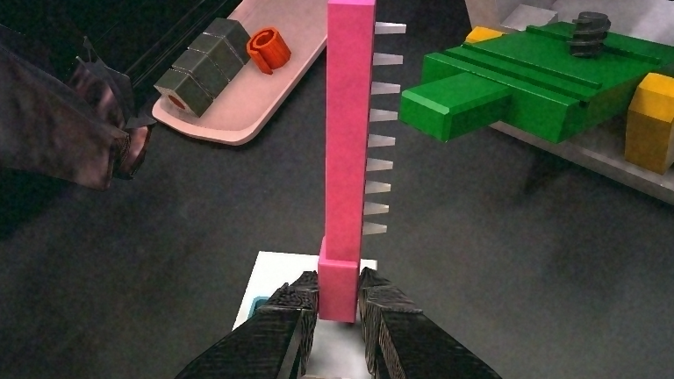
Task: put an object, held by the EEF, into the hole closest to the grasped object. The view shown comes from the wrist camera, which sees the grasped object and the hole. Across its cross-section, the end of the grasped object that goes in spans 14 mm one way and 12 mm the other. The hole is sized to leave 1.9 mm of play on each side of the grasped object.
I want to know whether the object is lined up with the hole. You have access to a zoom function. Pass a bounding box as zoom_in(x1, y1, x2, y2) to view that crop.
zoom_in(190, 119, 450, 379)
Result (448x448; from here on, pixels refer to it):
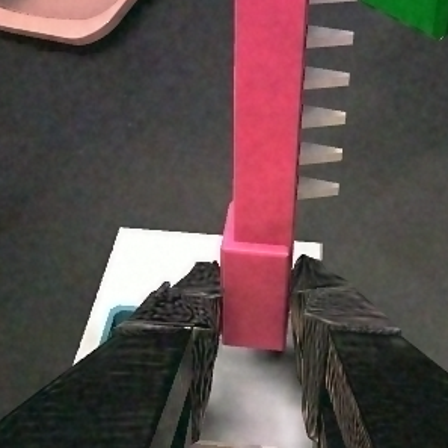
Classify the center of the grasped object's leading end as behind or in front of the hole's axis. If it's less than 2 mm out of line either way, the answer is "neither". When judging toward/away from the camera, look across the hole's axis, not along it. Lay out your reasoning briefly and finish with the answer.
Leading end at [256, 323], hole at [144, 345]
Gap along the axis ≈ 11.6 mm
Pushed straight in, it lands at [255, 364]
Its miss has a component of 23.4 px toward the viewer
Scale that way ≈ 4.0 px/mm
Offset = 23.4 / 4.0 = 5.8 mm
Answer: in front
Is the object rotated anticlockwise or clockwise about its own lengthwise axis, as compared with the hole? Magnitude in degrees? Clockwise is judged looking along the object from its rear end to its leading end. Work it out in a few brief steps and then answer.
Across its leading end, its midline runs from [224, 320] to [288, 326]
Matched to the hole, that would run from [224, 320] to [288, 325]
So it's rolled about 1° clockwise
Answer: clockwise, 1°
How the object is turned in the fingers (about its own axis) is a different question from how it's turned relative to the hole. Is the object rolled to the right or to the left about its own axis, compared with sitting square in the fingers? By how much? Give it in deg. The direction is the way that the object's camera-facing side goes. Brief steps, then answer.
Across its leading end, its midline runs from [224, 320] to [288, 326]
Square in the fingers, that would run from [224, 322] to [288, 323]
So it's rolled about 5° to the left
Answer: left, 5°
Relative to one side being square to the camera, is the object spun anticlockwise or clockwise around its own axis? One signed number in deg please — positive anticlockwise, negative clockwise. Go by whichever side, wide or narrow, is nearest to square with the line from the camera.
-5
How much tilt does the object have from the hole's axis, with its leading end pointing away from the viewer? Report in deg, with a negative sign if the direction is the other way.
-1
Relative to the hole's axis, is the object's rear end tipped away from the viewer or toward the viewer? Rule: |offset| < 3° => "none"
none
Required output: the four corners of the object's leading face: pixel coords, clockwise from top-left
[229, 293], [290, 299], [285, 355], [219, 348]
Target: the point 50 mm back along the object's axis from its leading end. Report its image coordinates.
[263, 94]
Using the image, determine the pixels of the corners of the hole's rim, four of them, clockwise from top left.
[116, 309], [190, 315], [176, 385], [94, 378]
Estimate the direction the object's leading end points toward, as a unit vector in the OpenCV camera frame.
[-0.02, 0.84, 0.54]
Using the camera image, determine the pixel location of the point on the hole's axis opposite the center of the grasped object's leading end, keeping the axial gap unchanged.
[141, 304]
